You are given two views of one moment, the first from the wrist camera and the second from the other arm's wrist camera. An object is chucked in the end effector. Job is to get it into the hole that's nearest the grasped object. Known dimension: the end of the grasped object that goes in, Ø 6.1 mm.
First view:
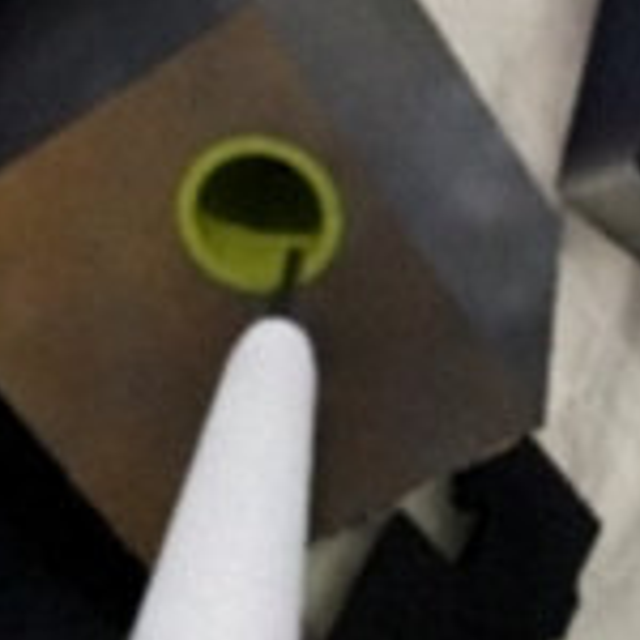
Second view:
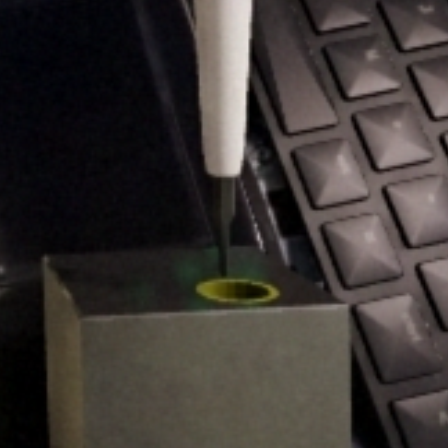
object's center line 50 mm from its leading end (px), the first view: x=232, y=566
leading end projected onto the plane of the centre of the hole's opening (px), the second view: x=224, y=295
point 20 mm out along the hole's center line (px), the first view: x=220, y=328

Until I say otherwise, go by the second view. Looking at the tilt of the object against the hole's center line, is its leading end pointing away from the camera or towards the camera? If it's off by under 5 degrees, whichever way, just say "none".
none
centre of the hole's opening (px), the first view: x=258, y=216
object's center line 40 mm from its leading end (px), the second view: x=223, y=52
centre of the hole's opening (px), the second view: x=236, y=290

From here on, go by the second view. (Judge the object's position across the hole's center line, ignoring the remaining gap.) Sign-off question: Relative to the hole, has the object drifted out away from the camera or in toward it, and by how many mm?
In toward the camera, 3.2 mm

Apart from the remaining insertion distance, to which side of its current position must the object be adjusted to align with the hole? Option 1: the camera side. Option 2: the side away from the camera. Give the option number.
2
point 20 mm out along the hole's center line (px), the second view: x=234, y=178
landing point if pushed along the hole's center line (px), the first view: x=301, y=233
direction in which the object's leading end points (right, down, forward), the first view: [0.07, -0.62, 0.78]
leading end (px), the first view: x=297, y=246
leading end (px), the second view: x=223, y=280
